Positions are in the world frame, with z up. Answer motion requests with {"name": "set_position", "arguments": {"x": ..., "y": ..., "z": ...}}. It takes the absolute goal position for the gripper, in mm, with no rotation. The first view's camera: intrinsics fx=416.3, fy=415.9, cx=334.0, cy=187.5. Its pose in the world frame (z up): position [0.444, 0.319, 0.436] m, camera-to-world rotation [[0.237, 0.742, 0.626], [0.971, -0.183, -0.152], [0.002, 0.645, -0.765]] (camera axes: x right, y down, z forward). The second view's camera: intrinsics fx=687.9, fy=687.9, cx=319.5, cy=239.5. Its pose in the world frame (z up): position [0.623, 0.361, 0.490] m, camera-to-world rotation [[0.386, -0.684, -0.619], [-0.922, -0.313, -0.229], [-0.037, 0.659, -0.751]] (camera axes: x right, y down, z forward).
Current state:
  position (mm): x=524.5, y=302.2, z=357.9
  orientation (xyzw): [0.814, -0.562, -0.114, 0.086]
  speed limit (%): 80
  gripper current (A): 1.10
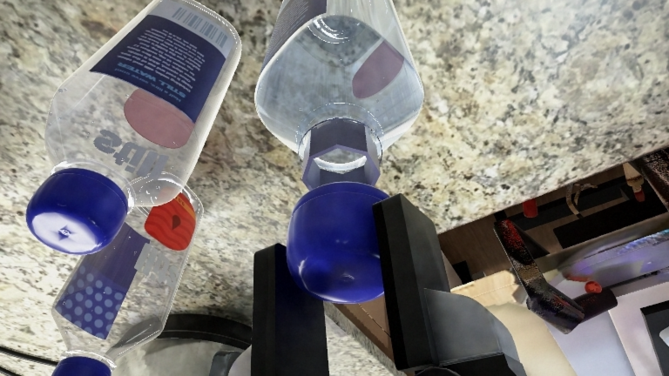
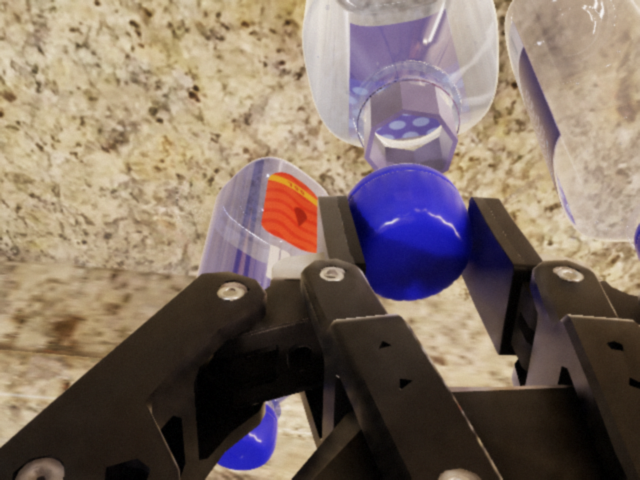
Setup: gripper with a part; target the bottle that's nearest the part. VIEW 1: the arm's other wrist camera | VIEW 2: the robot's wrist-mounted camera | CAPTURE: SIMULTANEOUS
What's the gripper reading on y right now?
302.2
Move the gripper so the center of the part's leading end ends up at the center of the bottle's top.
{"name": "set_position", "arguments": {"x": 528.9, "y": 299.8, "z": 333.5}}
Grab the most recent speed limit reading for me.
80%
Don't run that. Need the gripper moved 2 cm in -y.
{"name": "set_position", "arguments": {"x": 524.5, "y": 282.2, "z": 357.9}}
